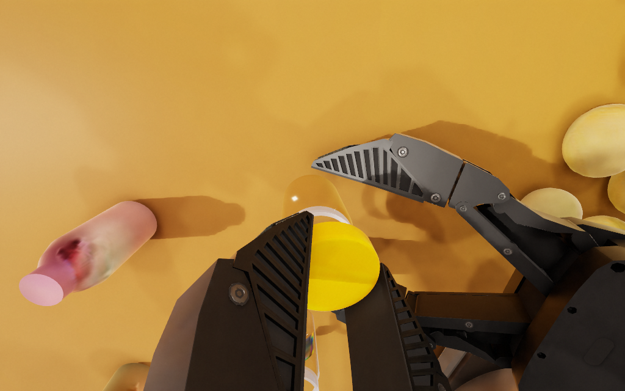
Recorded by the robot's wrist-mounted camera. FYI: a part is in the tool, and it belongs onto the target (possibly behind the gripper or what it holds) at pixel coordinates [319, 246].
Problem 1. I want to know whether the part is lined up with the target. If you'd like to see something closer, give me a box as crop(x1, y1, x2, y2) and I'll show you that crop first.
crop(220, 180, 390, 350)
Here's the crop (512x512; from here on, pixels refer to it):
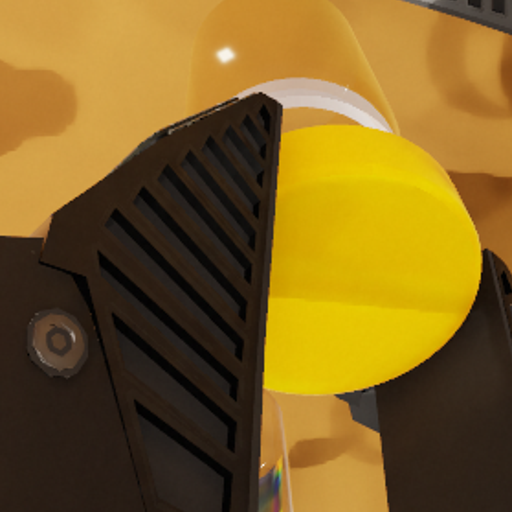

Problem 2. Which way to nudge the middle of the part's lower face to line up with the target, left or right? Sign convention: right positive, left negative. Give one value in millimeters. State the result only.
-3

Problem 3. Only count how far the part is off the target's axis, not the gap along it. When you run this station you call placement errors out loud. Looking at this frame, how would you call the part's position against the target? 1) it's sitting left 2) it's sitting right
2

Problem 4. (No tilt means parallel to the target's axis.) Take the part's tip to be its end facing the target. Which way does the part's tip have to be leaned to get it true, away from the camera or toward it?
Away

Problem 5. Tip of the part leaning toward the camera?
Yes

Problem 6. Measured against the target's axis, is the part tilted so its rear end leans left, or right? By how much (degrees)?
right, 1 degree

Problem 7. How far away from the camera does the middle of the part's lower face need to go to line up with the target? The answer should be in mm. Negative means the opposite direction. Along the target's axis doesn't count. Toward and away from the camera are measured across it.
-2

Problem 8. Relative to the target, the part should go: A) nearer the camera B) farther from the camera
A

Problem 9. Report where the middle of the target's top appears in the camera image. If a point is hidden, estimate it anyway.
(298, 200)

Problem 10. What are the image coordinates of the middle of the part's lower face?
(323, 239)

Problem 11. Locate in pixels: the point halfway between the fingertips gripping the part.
(329, 219)

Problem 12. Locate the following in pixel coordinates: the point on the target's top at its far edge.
(317, 292)

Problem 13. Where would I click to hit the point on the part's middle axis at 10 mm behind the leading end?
(334, 285)

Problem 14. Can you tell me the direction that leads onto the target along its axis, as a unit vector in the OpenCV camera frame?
[-0.07, -0.34, 0.94]

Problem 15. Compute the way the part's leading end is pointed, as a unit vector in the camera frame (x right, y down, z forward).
[-0.11, -0.45, 0.89]

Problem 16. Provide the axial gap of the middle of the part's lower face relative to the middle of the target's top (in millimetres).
9 mm

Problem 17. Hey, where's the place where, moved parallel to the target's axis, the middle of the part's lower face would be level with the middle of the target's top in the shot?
(316, 208)

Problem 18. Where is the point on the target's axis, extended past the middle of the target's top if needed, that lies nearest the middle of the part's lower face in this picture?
(303, 230)
